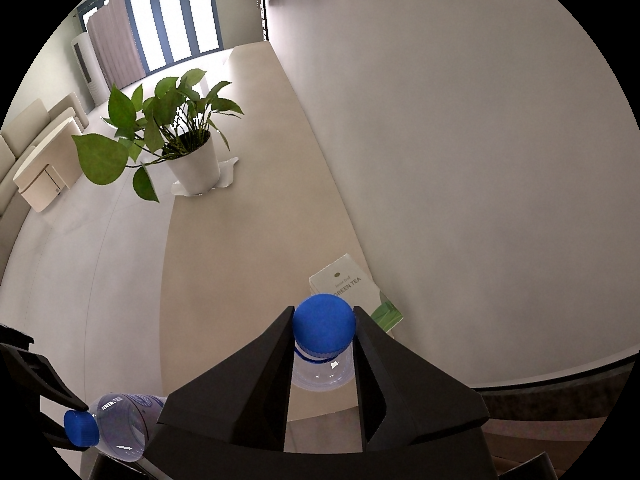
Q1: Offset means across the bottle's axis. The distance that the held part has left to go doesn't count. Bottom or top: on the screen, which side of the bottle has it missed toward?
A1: top

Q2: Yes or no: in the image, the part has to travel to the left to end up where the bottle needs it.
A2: Yes

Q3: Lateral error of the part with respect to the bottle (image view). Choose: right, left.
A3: Right

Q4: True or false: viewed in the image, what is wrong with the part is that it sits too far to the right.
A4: True
